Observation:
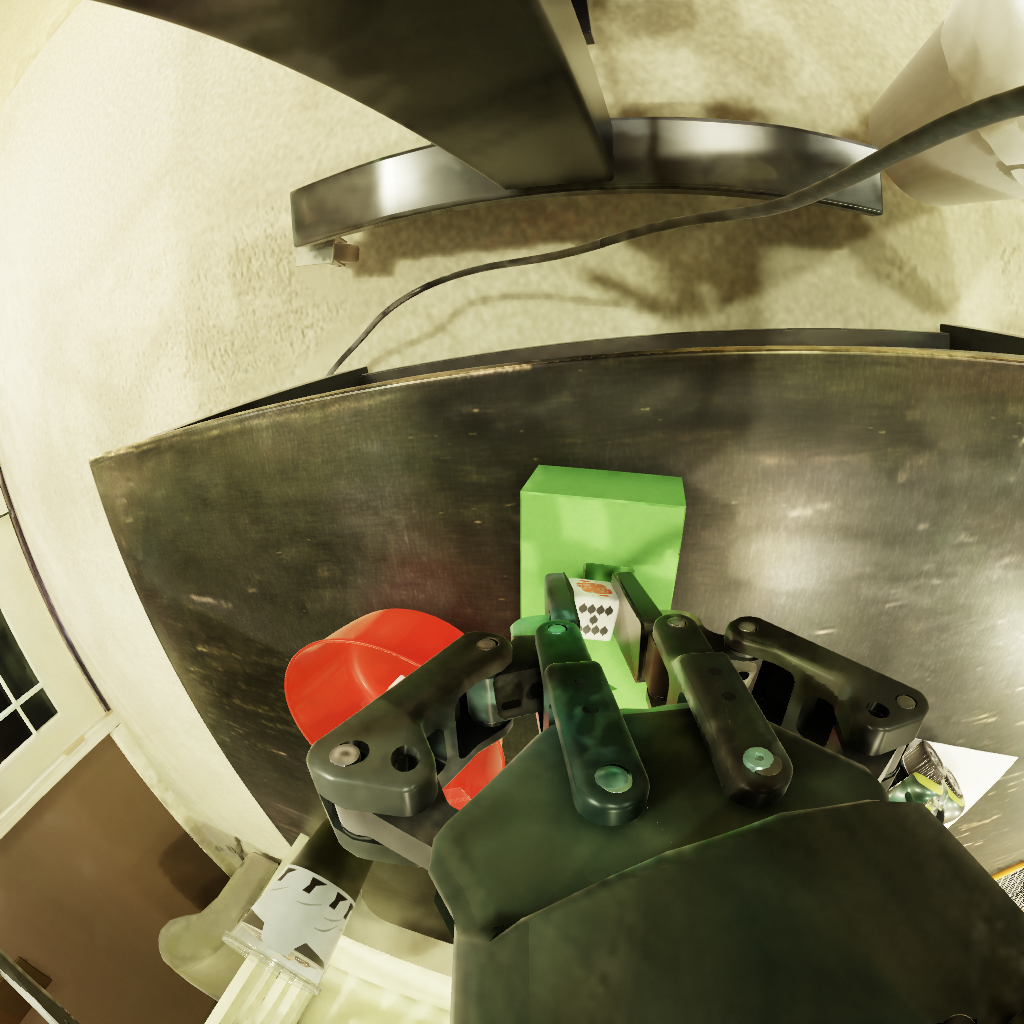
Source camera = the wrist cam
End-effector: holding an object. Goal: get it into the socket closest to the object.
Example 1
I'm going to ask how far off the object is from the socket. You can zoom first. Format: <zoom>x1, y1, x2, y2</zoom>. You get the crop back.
<zoom>470, 520, 630, 680</zoom>
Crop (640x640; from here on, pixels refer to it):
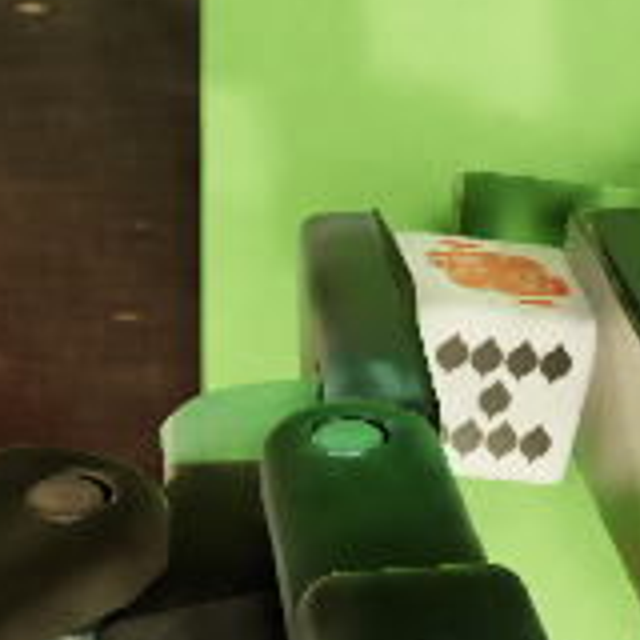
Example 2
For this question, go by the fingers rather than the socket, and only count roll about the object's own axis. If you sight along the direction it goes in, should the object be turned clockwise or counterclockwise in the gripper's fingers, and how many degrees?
Counterclockwise, 8 degrees
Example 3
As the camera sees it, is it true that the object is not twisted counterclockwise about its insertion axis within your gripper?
Yes
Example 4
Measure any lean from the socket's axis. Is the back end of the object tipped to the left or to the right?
right
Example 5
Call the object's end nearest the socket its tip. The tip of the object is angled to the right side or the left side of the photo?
It is angled to the left side.
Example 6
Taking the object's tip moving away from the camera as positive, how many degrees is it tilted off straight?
10°
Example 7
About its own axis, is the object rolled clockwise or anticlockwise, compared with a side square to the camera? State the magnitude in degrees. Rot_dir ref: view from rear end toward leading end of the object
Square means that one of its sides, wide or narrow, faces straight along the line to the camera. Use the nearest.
29° clockwise
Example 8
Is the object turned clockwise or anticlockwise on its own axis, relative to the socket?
Clockwise
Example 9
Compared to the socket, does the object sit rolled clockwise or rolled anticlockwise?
Clockwise
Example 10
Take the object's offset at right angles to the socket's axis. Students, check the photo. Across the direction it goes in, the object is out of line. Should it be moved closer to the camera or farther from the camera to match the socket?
Closer
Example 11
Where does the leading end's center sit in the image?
[461, 315]
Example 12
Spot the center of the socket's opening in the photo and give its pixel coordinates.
[547, 268]
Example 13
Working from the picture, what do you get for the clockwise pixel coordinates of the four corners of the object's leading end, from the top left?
[390, 224], [566, 244], [529, 402], [357, 385]
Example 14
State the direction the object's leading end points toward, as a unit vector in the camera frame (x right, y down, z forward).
[-0.03, -0.27, 0.96]
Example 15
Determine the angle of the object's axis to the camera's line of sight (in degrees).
28
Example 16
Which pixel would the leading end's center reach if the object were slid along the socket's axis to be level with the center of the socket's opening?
[469, 284]
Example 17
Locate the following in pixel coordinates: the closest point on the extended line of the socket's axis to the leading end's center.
[541, 300]
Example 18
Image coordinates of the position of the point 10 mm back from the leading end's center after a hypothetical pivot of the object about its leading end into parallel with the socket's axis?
[445, 378]
